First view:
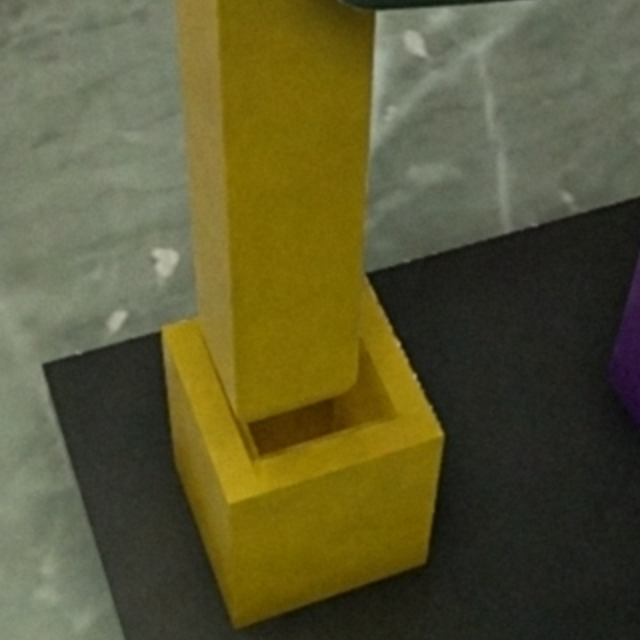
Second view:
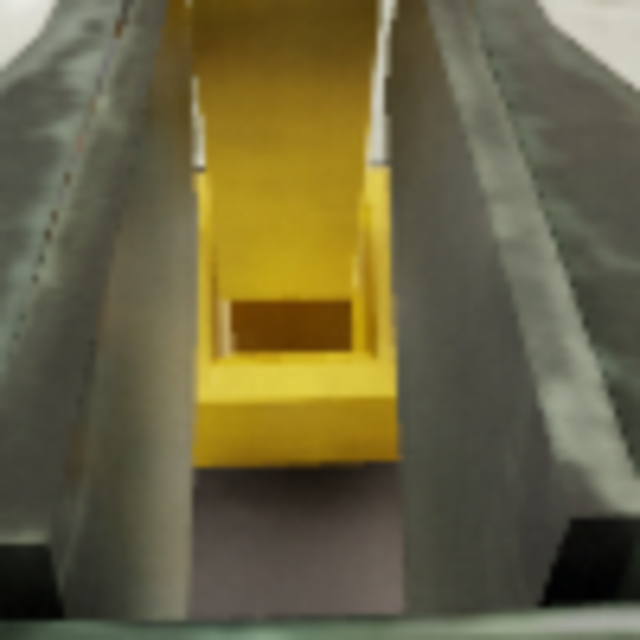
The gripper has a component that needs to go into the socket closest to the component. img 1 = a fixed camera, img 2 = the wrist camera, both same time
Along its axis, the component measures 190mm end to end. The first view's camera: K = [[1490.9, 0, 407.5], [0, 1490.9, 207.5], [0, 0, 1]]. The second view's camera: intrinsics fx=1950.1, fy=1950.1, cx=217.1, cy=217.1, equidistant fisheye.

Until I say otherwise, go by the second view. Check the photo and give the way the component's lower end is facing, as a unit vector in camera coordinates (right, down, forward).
[0.03, 0.35, 0.94]
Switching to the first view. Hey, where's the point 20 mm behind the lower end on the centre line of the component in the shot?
(275, 255)
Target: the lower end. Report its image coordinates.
(277, 368)
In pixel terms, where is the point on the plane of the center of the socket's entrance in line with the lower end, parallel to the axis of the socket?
(277, 390)
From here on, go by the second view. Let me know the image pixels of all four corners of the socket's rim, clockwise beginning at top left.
(211, 211), (366, 206), (373, 356), (214, 361)
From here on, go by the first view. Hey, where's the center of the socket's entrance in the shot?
(299, 379)
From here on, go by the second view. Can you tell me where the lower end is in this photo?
(285, 244)
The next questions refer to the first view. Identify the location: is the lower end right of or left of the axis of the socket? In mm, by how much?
2.6 mm left
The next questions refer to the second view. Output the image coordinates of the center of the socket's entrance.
(291, 283)
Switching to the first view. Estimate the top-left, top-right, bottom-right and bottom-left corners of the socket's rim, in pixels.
(208, 344), (341, 305), (393, 415), (253, 458)
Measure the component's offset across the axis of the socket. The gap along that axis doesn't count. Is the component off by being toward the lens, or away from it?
Toward the lens, 1.5 mm.
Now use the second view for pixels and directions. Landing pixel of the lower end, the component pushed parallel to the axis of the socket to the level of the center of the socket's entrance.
(285, 257)
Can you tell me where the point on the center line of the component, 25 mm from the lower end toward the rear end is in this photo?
(284, 155)
